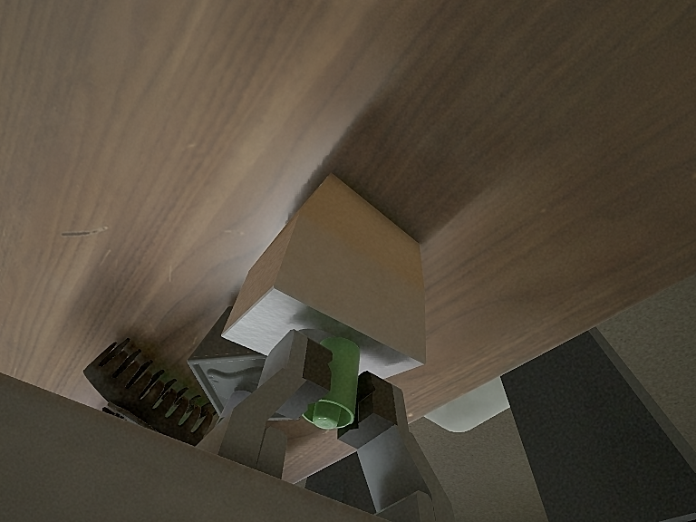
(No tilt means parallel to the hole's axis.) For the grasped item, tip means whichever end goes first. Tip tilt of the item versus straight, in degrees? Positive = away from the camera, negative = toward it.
+10°

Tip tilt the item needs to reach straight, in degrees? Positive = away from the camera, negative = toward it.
-10°

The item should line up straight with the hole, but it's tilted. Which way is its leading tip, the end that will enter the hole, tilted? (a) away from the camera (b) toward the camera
a

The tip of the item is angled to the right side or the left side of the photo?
It is angled to the right side.

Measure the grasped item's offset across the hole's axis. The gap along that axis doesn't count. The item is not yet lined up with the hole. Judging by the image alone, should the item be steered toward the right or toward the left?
Toward the left

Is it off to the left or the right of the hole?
right

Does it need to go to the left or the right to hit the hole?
left

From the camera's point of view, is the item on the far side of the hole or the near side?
The near side
